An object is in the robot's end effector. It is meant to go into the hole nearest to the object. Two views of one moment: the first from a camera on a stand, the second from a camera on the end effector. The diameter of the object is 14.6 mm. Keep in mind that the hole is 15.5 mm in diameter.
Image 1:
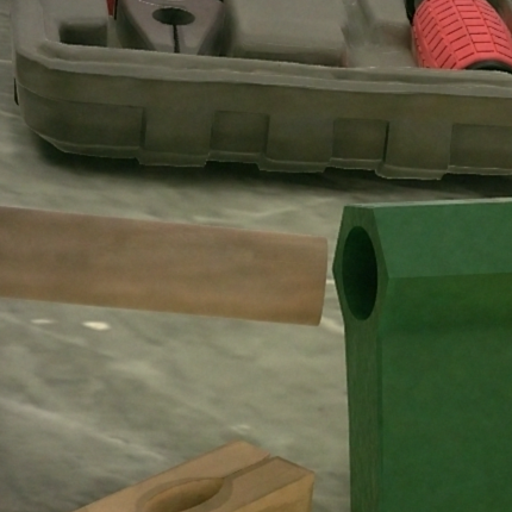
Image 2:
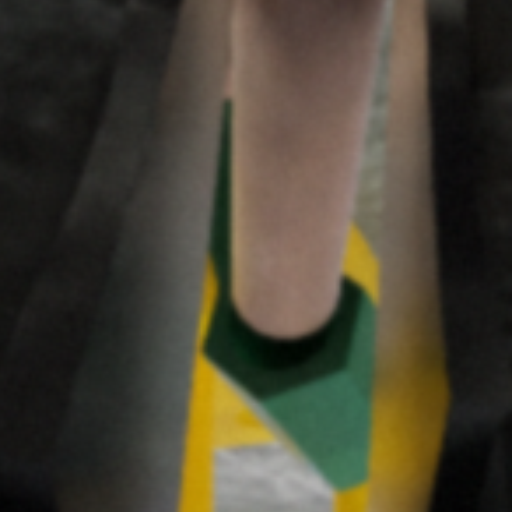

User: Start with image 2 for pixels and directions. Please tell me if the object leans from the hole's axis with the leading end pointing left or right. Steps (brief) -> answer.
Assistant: Leading end at (285, 289)
50 mm back along its center line: (301, 91)
If it were straight, that would be at (154, 87)
The difference has a component of 141.6 px right
At about 8.99 px/mm, that's 141.6 / 8.99 = 15.8 mm
Its rear end leans asin(15.8 / 50) = 18° that way, so its leading end points left
Final answer: left

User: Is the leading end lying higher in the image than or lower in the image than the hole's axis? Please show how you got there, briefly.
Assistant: Leading end at (285, 289), hole at (281, 320)
Gap along the axis ≈ 5.4 mm
Pushed straight in, it lands at (296, 306)
Its miss has a component of 12.9 px up in the image
Scale that way ≈ 6.41 px/mm
Offset = 12.9 / 6.41 = 2.0 mm
Final answer: higher
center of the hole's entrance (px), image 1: (359, 273)
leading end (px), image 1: (322, 281)
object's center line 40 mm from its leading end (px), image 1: (74, 258)
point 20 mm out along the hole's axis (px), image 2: (236, 256)
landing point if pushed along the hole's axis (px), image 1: (353, 280)
